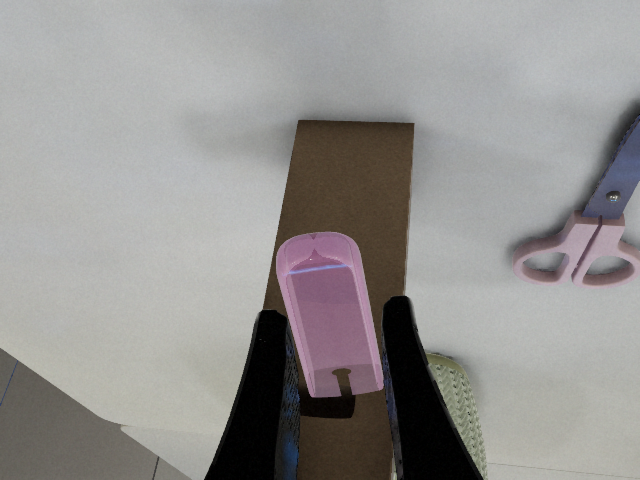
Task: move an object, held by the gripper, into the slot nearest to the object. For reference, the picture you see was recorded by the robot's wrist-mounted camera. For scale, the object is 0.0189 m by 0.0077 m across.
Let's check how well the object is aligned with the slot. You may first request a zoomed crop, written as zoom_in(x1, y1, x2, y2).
zoom_in(220, 220, 480, 480)
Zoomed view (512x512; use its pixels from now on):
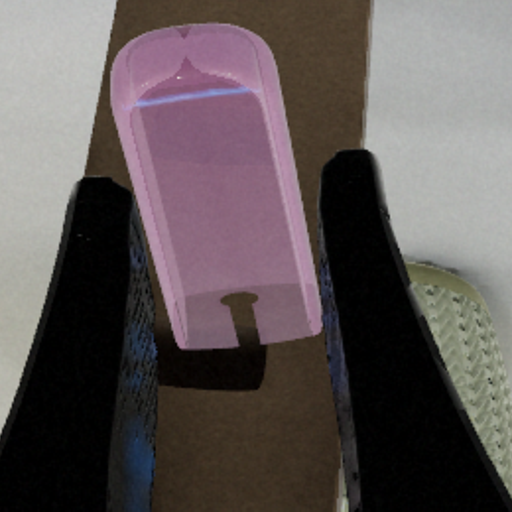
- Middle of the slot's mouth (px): [190, 352]
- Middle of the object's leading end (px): [247, 315]
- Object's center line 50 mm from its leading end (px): [209, 147]
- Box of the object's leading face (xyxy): [173, 283, 322, 349]
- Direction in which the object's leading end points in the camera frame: [0.10, 0.50, 0.86]
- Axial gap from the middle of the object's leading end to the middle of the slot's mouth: 16.3 mm
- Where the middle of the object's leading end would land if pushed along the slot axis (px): [254, 355]
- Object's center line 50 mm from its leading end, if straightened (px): [212, 135]

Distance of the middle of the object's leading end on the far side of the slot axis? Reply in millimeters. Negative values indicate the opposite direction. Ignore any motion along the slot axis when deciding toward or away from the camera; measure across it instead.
-2.8

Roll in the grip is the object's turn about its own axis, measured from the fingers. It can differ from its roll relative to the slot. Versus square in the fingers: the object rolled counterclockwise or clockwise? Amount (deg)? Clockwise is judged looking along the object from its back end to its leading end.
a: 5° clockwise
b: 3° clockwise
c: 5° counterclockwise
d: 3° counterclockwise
d

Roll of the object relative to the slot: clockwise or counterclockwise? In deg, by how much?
Counterclockwise, 12°

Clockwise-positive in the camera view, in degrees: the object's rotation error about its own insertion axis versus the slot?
-12°

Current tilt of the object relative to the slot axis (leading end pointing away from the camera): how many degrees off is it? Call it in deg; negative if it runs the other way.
1

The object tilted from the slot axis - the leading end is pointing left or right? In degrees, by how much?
Right, 1°

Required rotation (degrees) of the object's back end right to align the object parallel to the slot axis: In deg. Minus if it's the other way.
1
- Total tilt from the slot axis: 1°
